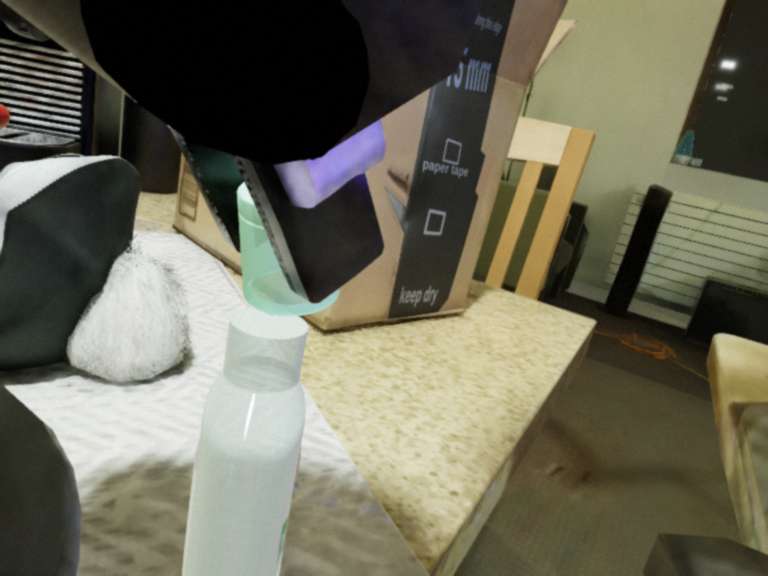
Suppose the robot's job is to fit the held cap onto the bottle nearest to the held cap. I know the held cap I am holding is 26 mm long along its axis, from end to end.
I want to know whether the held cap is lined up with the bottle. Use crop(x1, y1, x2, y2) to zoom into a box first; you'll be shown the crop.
crop(190, 220, 400, 430)
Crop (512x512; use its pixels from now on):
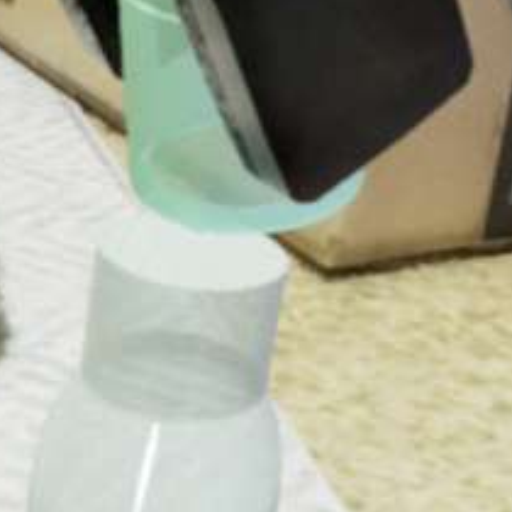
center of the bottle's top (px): (195, 249)
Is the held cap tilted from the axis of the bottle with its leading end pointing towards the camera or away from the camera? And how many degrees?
away, 12°
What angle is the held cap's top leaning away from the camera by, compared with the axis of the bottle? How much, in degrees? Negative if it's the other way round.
-12
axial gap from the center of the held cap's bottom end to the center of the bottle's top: 5.4 mm
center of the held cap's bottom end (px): (248, 173)
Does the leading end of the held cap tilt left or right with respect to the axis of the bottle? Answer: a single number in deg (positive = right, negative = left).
8
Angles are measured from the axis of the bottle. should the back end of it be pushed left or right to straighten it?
right
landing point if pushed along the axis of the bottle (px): (240, 224)
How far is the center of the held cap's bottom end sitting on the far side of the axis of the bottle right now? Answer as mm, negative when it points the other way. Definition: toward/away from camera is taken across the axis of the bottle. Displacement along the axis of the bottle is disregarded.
7.8
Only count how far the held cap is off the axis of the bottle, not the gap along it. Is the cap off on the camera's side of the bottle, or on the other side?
the other side
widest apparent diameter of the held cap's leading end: 233 px
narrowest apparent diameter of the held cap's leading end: 118 px
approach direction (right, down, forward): [-0.20, 0.93, 0.30]
